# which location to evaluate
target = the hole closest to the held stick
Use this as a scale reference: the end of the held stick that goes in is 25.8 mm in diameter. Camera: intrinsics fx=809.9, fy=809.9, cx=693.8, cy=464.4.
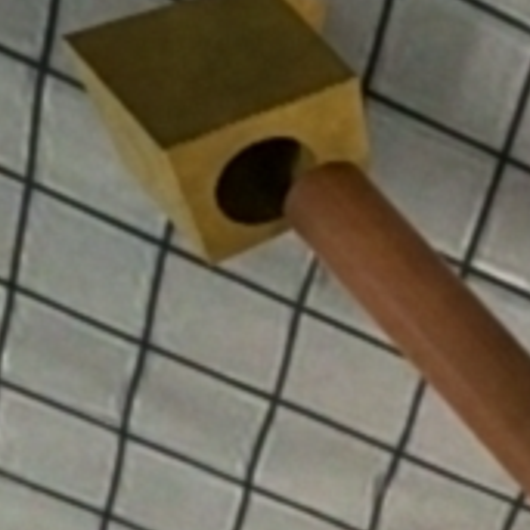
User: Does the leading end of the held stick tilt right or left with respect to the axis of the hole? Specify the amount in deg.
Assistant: 0°
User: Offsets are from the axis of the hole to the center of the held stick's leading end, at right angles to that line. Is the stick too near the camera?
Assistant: No
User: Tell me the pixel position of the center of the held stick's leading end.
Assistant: [325, 196]
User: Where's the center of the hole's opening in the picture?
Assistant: [268, 182]
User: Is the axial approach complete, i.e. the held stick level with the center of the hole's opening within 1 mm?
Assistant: yes
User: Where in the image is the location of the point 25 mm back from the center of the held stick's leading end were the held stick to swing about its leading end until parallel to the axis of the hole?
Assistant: [380, 257]
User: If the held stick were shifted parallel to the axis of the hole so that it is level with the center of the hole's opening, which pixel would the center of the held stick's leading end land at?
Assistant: [325, 196]
